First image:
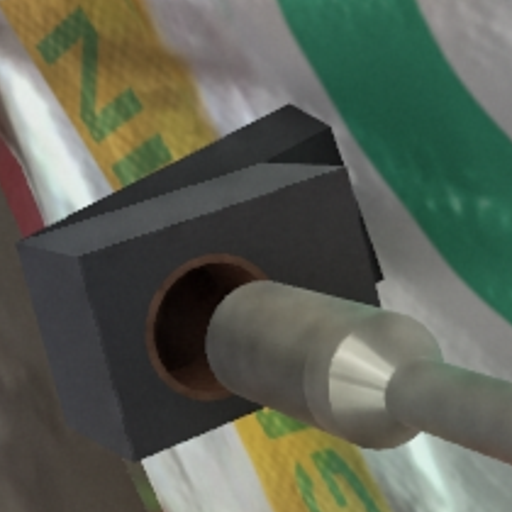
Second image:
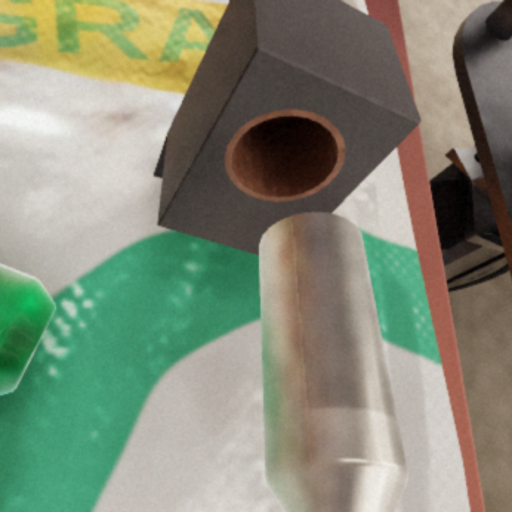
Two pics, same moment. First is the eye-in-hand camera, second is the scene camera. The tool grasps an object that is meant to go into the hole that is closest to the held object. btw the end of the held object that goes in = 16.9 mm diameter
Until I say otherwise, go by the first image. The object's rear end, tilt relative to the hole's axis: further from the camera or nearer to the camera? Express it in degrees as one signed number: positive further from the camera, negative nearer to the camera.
-0.2
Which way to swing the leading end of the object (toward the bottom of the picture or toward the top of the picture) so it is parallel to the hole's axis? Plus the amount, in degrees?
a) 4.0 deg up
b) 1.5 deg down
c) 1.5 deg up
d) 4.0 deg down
b
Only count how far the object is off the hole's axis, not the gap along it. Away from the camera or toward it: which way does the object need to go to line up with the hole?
away
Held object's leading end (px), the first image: (259, 338)
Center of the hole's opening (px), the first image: (215, 327)
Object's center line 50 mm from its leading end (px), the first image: (445, 404)
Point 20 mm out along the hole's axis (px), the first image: (271, 343)
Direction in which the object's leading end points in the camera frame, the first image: [-0.51, -0.02, 0.86]
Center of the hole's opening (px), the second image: (284, 160)
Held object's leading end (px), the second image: (309, 245)
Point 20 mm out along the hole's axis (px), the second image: (292, 241)
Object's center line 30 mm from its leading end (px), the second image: (331, 428)
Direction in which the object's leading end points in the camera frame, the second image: [0.01, -0.80, 0.60]
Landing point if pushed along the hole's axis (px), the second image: (298, 154)
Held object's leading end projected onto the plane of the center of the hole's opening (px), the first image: (199, 321)
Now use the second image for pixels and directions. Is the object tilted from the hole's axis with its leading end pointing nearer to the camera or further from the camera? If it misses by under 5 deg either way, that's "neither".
neither
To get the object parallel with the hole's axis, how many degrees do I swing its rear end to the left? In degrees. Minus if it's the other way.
-0.3
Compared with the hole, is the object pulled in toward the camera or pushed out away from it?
Pulled in
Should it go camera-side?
No.
